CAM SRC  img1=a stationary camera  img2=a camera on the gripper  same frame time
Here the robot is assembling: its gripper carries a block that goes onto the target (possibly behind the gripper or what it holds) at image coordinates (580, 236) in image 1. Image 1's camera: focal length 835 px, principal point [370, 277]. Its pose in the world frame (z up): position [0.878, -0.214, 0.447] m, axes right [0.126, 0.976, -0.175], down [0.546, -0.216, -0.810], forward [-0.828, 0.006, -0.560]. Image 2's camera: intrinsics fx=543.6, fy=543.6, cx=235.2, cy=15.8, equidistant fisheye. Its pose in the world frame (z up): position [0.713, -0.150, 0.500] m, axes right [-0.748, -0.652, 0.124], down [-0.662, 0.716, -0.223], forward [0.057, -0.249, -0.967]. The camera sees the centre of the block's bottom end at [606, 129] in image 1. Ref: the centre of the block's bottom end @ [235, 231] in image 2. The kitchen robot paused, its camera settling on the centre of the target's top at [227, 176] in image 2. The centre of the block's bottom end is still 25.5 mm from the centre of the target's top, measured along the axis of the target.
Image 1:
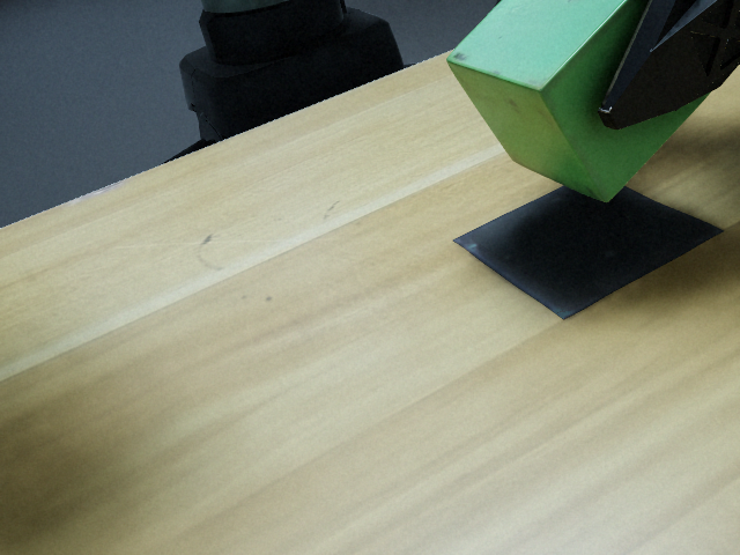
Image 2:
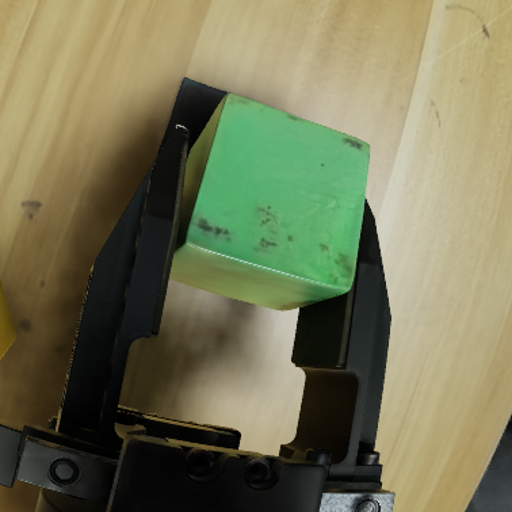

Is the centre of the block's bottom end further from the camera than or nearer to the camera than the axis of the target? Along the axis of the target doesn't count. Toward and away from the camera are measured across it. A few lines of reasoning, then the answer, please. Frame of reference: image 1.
Leading end at [606, 129], target at [580, 236]
Gap along the axis ≈ 25.5 mm
Pushed straight on, it lands at [608, 211]
Its miss has a component of 23.8 px further from the camera
Scale that way ≈ 1.93 px/mm
Offset = 23.8 / 1.93 = 12.3 mm
Final answer: further
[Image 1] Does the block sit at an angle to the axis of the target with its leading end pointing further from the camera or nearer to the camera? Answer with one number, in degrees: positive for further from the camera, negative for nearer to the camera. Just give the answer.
15
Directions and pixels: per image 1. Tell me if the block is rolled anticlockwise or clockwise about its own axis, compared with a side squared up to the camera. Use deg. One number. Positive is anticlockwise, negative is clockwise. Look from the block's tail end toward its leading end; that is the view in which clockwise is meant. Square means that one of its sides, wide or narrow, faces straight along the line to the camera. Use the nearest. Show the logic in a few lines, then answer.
Across its leading end, its midline runs from [556, 183] to [657, 76]
Square to the camera, that would run from [540, 167] to [677, 89]
So it's rolled about 27° anticlockwise
Final answer: 27
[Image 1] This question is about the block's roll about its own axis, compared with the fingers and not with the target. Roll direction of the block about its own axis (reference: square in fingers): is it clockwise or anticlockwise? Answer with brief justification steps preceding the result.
Across its leading end, its midline runs from [556, 183] to [657, 76]
Square in the fingers, that would run from [558, 183] to [654, 75]
So it's rolled about 3° clockwise
Final answer: clockwise
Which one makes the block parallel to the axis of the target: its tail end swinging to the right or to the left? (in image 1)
right
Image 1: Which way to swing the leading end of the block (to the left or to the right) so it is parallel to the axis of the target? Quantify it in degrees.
21 degrees left
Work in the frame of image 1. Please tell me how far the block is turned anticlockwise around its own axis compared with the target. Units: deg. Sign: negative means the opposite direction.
-1
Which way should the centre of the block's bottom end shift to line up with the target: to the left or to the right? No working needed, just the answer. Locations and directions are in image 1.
left
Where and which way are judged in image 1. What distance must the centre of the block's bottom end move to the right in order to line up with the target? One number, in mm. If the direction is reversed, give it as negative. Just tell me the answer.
-7.6
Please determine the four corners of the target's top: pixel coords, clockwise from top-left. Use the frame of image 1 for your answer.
[447, 241], [592, 170], [725, 230], [565, 320]
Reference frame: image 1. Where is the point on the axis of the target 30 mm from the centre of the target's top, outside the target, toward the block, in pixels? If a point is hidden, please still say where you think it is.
[576, 137]
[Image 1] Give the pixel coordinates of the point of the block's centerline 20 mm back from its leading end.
[576, 75]
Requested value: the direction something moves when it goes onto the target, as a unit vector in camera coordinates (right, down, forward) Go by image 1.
[0.18, 0.81, 0.56]
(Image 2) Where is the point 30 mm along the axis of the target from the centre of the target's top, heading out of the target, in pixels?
[239, 183]
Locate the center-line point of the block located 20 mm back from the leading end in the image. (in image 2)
[259, 212]
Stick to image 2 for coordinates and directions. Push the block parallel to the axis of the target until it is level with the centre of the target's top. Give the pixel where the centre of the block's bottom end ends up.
[226, 218]
